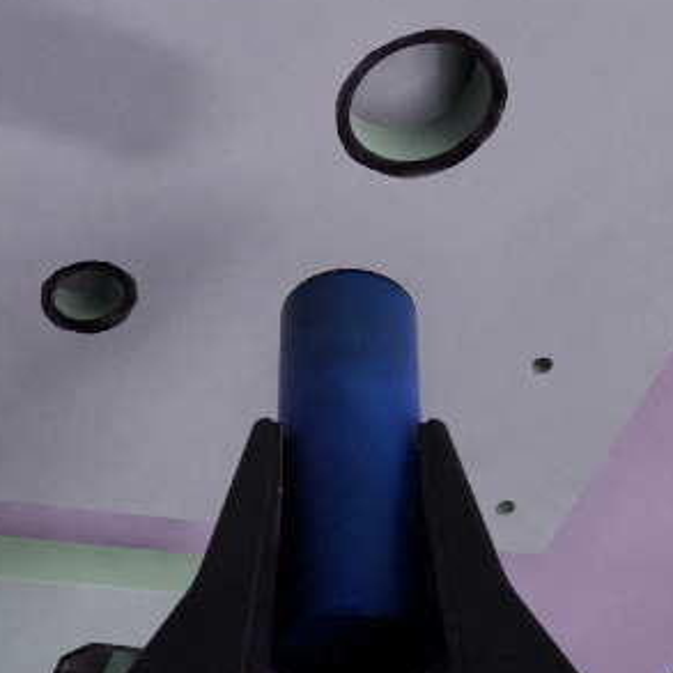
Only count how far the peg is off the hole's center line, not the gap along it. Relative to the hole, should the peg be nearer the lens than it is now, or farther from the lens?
Nearer
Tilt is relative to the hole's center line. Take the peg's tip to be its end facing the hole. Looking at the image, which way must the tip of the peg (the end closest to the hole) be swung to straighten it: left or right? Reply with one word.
left
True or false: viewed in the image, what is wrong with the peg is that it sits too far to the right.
False
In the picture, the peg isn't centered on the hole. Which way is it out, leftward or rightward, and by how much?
Leftward, 16.8 mm
